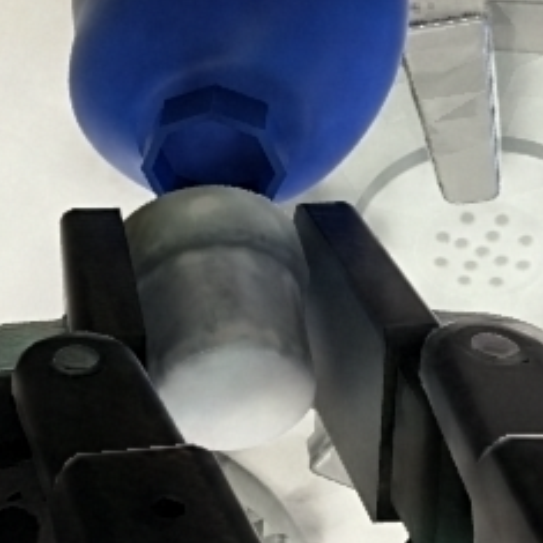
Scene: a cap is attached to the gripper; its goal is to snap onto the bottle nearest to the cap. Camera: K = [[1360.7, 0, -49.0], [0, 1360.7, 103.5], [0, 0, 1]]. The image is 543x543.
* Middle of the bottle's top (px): (212,171)
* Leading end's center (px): (201,256)
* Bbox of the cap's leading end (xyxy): [103, 182, 299, 325]
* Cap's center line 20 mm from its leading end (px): (228,375)
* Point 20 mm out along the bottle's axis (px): (198,267)
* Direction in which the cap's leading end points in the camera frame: [-0.01, -0.59, 0.81]
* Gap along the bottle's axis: 17.8 mm
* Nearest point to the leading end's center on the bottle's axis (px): (200,255)
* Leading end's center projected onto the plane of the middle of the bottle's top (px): (212,172)
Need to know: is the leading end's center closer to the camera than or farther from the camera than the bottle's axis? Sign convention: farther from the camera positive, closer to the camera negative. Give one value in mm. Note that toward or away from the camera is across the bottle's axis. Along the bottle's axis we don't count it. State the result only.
0.1
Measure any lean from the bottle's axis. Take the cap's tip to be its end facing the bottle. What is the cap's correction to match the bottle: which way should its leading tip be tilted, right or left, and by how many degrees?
Right, 14 degrees
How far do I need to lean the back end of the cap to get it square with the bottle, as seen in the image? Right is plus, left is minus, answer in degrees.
-14°
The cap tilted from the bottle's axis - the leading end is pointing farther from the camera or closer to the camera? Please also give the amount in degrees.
Closer, 1°
